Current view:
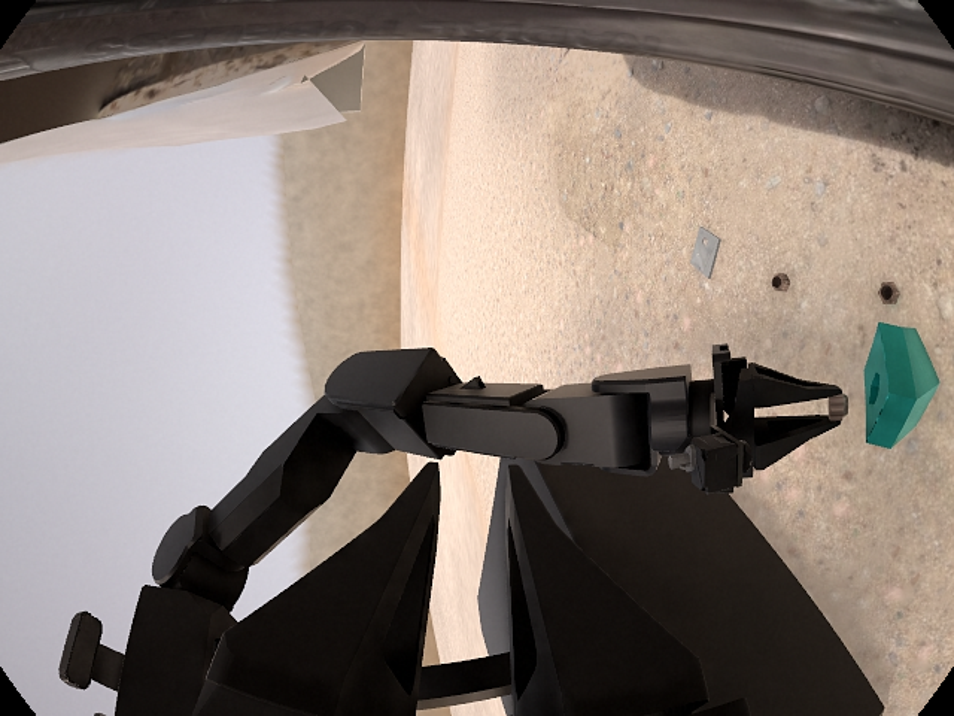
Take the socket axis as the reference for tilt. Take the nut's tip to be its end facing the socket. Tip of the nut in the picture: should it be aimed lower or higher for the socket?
lower
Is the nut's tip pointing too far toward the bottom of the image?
No
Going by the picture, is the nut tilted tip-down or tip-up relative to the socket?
tip-up
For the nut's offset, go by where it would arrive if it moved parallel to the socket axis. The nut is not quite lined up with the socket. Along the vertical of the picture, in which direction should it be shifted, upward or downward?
Upward
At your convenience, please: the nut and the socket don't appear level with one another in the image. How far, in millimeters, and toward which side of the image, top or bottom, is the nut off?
Toward the bottom, 15 mm
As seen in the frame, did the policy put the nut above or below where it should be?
Below
